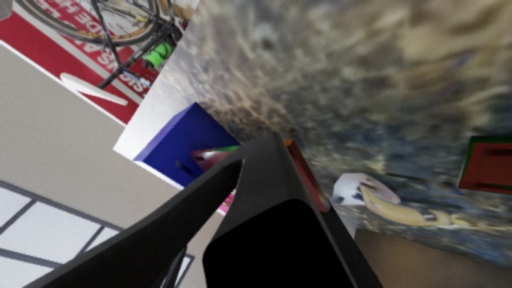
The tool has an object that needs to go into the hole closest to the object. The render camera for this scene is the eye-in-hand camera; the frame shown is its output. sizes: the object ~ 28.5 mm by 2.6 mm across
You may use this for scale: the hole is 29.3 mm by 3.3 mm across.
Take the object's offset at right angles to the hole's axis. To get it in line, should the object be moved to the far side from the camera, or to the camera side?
To the camera side, 5 mm.
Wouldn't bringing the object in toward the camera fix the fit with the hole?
Yes
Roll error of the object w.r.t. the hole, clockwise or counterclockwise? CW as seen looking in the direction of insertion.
Clockwise
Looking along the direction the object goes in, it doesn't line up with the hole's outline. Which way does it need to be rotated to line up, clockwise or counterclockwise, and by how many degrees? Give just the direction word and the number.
counterclockwise 13
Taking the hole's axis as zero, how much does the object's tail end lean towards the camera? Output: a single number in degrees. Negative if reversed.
1
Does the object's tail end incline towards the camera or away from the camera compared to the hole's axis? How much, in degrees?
Towards, 1 degree
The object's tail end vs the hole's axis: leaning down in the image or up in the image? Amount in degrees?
0 degrees
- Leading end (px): (204, 168)
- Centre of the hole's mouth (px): (195, 175)
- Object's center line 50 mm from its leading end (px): (250, 173)
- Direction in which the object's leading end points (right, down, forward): [-0.63, 0.07, 0.77]
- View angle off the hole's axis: 22 degrees
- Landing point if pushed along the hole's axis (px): (203, 168)
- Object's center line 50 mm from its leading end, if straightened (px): (253, 174)
